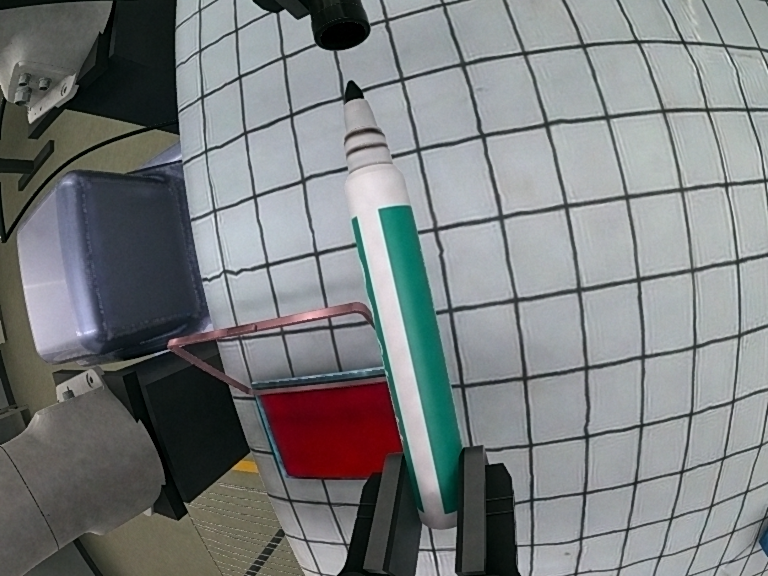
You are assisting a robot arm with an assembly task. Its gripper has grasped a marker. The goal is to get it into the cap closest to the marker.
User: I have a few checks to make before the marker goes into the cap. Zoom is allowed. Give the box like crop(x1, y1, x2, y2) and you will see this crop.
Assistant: crop(220, 0, 410, 190)
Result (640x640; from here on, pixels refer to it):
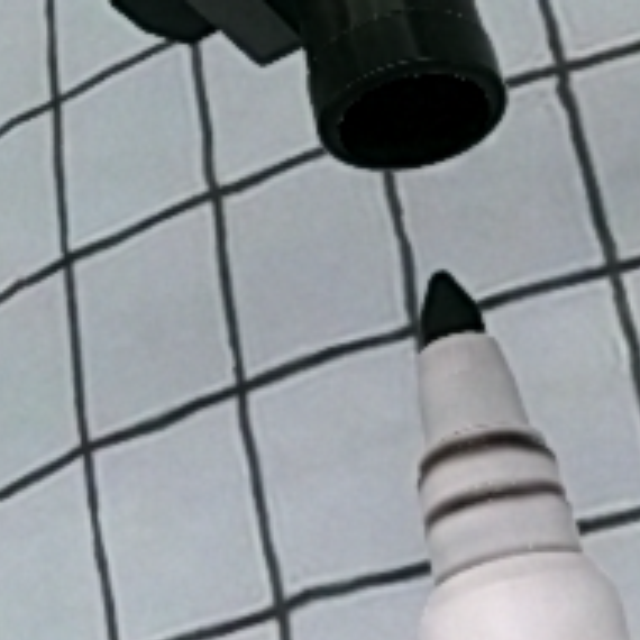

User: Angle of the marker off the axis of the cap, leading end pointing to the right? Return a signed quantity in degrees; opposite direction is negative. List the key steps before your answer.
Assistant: Leading end at x=439, y=274
30 mm back along its center line: x=514, y=590
If it were straight, that would be at x=517, y=593
The difference has a component of 2.3 px to the left
At about 12.63 px/mm, that's 2.3 / 12.63 = 0.2 mm
Its rear end leans asin(0.2 / 30) = 0° that way
Answer: 0

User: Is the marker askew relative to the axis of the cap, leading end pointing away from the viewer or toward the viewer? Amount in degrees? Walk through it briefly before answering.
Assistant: Leading end at x=439, y=274
30 mm back along its center line: x=514, y=590
If it were straight, that would be at x=517, y=593
The difference has a component of 3.3 px toward the viewer
At about 3.01 px/mm, that's 3.3 / 3.01 = 1.1 mm
Its rear end leans asin(1.1 / 30) = 2° that way, so its leading end points away from the viewer
Answer: 2° away

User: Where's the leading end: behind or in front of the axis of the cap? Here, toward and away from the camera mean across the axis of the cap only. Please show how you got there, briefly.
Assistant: Leading end at x=439, y=274, cap at x=414, y=121
Gap along the axis ≈ 11.4 mm
Pushed straight in, it lands at x=413, y=170
Its miss has a component of 48.0 px away from the viewer
Scale that way ≈ 6.22 px/mm
Offset = 48.0 / 6.22 = 7.7 mm
Answer: Behind

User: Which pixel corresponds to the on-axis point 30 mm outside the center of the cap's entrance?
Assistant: x=491, y=427

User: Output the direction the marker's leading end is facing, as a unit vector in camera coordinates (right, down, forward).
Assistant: [-0.22, -0.98, -0.02]

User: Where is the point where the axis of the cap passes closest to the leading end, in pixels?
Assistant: x=441, y=228
